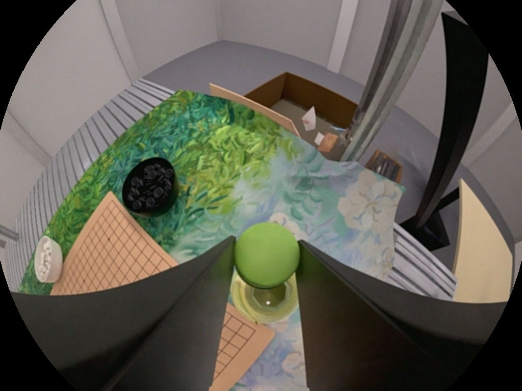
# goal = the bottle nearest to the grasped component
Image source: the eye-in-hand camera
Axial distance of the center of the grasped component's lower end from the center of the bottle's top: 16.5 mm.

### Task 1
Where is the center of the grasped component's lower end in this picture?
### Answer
(264, 259)

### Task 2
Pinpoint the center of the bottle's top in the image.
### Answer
(271, 292)

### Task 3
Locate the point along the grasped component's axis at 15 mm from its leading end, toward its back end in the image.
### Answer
(266, 255)

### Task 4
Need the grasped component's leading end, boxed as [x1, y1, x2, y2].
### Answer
[234, 229, 295, 289]

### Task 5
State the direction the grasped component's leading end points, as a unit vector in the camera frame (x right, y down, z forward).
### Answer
[-0.04, 0.45, 0.89]

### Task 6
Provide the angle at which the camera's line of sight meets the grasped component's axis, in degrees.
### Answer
7.8°

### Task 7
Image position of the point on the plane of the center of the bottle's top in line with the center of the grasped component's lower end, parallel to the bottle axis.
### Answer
(264, 262)

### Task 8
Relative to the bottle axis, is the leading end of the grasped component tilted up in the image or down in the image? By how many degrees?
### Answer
Down, 0.7°

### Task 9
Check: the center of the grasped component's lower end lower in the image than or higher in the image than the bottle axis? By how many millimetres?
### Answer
Higher, 19.4 mm

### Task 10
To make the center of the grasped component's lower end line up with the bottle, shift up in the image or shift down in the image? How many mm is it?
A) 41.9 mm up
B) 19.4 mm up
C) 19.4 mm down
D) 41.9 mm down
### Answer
C

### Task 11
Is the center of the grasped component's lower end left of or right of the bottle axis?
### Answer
Left
